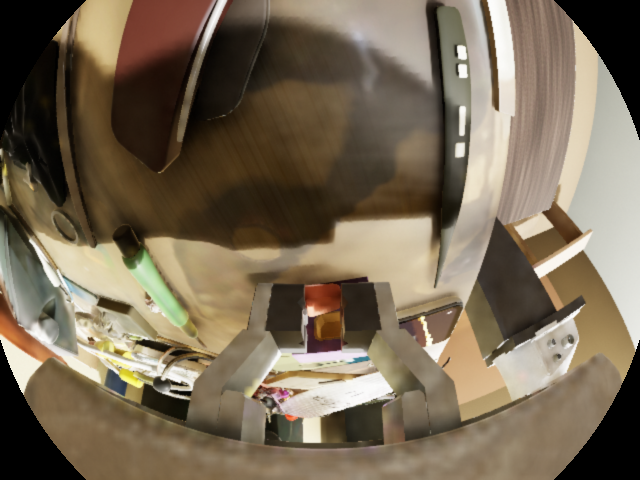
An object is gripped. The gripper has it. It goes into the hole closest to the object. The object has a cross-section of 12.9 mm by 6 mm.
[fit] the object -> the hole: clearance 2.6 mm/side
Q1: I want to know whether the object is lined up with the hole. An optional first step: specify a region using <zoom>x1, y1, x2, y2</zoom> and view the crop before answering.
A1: <zoom>260, 260, 380, 380</zoom>
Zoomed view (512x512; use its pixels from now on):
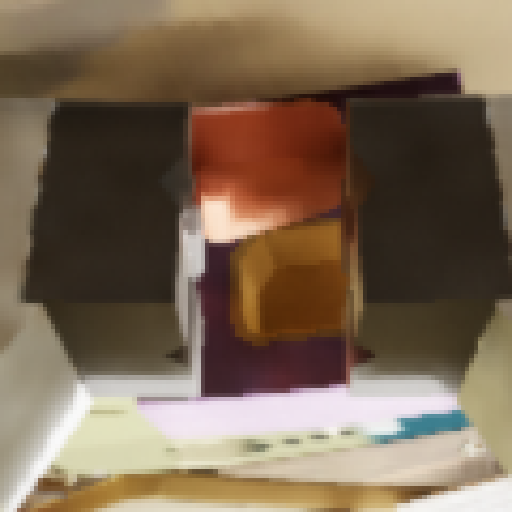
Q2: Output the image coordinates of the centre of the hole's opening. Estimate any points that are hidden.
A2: [333, 274]
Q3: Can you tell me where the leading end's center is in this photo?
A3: [270, 201]
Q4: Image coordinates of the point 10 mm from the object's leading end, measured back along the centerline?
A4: [260, 145]
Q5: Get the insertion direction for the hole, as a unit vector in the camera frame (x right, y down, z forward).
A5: [0.20, 0.69, 0.69]
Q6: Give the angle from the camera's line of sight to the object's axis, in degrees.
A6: 25.3
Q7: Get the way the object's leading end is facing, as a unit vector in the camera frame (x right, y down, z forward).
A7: [0.09, 0.66, 0.74]
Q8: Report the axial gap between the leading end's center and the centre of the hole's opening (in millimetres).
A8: 16.9
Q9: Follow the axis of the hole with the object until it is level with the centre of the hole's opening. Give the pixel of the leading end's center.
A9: [303, 281]
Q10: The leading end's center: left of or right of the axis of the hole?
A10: left
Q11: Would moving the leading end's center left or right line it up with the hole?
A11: right
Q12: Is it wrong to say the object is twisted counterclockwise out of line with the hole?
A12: No
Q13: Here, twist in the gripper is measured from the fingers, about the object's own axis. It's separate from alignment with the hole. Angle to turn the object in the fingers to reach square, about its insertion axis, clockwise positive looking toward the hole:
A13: +16.2°
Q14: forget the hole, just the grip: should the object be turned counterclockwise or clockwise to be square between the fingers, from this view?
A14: clockwise
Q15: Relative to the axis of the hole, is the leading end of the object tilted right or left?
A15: left
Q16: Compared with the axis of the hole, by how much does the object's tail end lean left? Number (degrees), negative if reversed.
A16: -5.0
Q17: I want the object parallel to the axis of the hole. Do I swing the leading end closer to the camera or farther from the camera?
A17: closer
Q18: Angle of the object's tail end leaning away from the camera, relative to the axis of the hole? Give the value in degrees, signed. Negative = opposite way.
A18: -5.1
